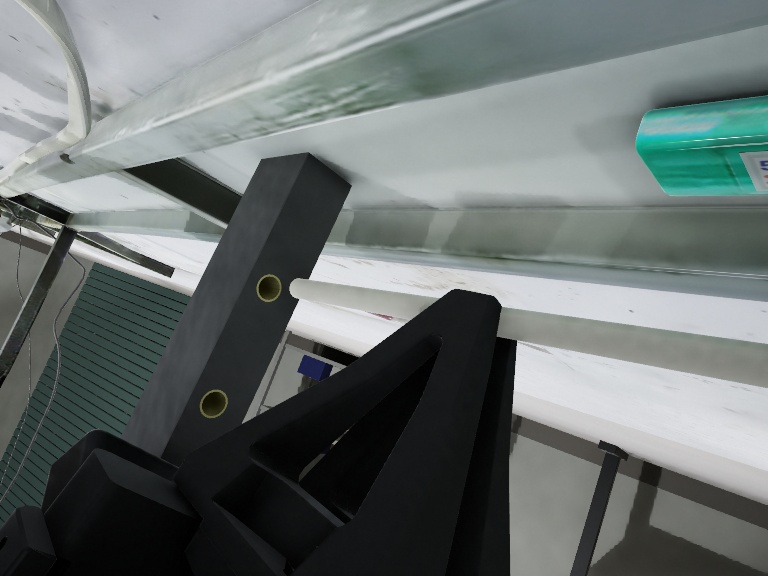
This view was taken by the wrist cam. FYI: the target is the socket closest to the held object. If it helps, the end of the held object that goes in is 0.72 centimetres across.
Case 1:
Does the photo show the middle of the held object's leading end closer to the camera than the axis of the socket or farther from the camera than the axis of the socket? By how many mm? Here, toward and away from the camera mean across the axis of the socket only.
7 mm closer

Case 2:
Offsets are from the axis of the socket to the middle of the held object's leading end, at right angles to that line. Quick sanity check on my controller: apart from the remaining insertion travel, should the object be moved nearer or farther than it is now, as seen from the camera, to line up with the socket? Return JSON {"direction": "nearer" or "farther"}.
{"direction": "farther"}

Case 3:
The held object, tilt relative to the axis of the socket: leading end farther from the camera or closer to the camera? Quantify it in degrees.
1 deg closer

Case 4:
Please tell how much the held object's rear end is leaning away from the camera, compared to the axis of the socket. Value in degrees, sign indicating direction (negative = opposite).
+1

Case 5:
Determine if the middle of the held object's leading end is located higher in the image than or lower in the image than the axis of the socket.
higher
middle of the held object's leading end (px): (297, 288)
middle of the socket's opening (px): (269, 288)
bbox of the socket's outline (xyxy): [258, 276, 279, 299]
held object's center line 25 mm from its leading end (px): (338, 294)
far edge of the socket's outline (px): (279, 290)
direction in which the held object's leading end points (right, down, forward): [-0.66, -0.09, 0.75]
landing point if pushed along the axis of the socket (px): (256, 279)
